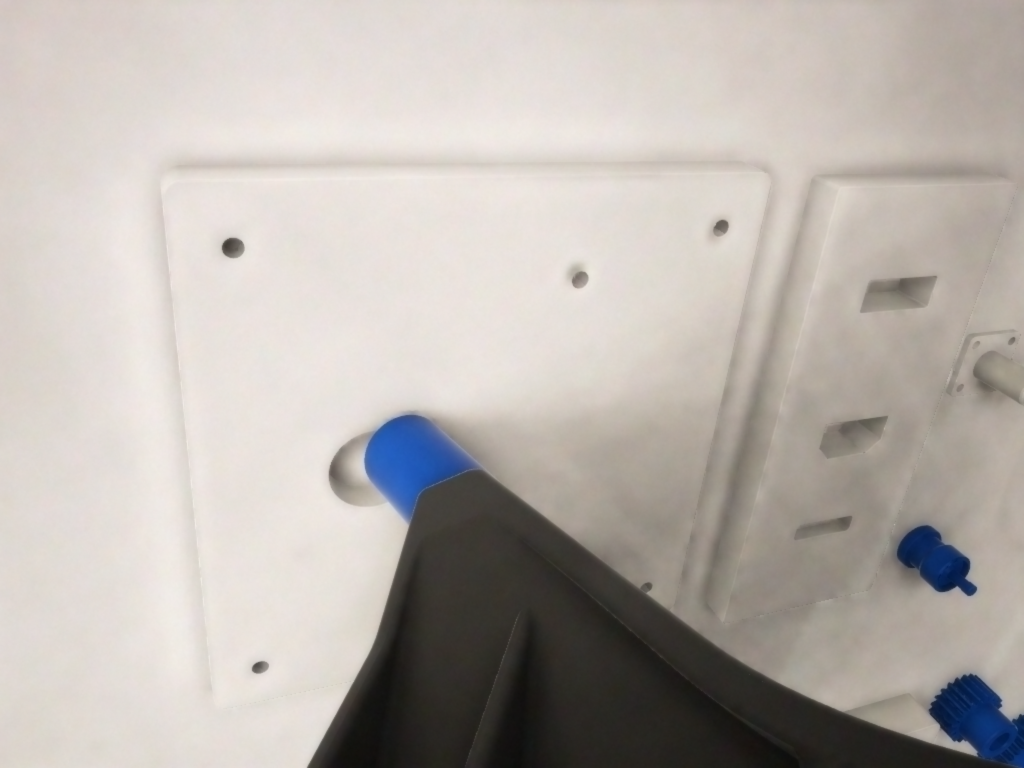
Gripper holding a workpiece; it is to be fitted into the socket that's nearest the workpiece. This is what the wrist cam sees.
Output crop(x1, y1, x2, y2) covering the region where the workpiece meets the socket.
crop(280, 310, 550, 580)
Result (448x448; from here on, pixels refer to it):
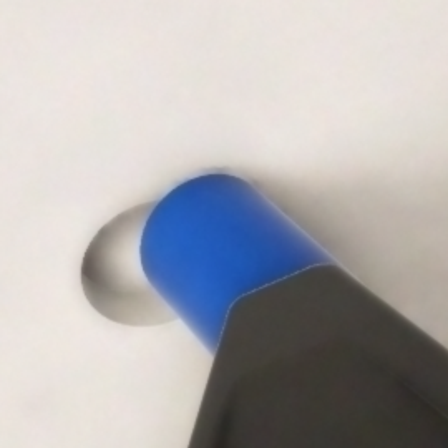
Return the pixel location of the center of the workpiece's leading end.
[205, 237]
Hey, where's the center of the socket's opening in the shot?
[156, 265]
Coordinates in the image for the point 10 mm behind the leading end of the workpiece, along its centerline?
[241, 274]
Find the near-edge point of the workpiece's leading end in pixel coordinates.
[179, 182]
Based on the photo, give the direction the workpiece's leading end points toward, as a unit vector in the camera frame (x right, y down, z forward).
[-0.49, -0.33, 0.81]
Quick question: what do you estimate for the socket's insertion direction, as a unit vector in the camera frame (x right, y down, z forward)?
[-0.36, -0.47, 0.81]
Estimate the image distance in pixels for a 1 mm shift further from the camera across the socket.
7.1
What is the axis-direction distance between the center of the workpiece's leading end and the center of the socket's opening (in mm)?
2.4 mm
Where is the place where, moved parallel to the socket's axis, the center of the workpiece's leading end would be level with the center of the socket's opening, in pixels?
[199, 226]
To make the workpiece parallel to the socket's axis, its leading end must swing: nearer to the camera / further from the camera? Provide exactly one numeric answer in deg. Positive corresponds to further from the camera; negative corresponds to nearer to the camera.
-4
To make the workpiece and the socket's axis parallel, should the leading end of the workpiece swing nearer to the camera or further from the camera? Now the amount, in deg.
Nearer, 4 degrees
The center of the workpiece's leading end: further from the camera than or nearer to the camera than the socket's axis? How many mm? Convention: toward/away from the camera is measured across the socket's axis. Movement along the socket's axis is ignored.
Nearer, 2.5 mm
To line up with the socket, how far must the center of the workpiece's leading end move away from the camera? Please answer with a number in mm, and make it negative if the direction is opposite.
+2.5
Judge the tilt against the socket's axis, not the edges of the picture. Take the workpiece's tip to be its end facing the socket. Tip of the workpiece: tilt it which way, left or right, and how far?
10° to the right
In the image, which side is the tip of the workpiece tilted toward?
Left
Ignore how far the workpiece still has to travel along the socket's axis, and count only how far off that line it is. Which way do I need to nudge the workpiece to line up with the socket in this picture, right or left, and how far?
Left, 6.2 mm
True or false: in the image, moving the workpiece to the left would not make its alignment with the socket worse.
True
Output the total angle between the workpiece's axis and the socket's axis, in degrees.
11 degrees
